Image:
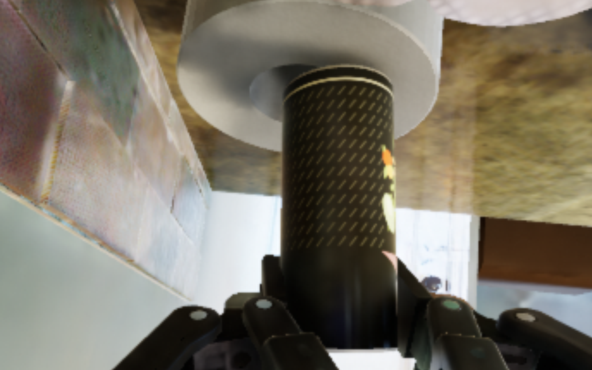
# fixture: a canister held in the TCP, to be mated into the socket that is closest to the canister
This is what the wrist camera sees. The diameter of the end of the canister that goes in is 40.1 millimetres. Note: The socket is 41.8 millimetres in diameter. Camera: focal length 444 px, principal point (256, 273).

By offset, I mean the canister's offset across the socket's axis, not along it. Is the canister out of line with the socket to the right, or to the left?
right

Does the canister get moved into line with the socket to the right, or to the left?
left

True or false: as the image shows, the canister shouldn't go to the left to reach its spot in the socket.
False

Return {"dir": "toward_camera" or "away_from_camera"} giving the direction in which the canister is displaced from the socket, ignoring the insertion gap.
{"dir": "toward_camera"}

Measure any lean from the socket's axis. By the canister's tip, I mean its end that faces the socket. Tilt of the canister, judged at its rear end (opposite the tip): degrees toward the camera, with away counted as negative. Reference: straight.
-4°

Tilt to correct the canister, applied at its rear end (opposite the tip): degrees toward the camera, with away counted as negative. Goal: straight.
4°

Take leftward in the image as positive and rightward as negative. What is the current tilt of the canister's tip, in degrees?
7°
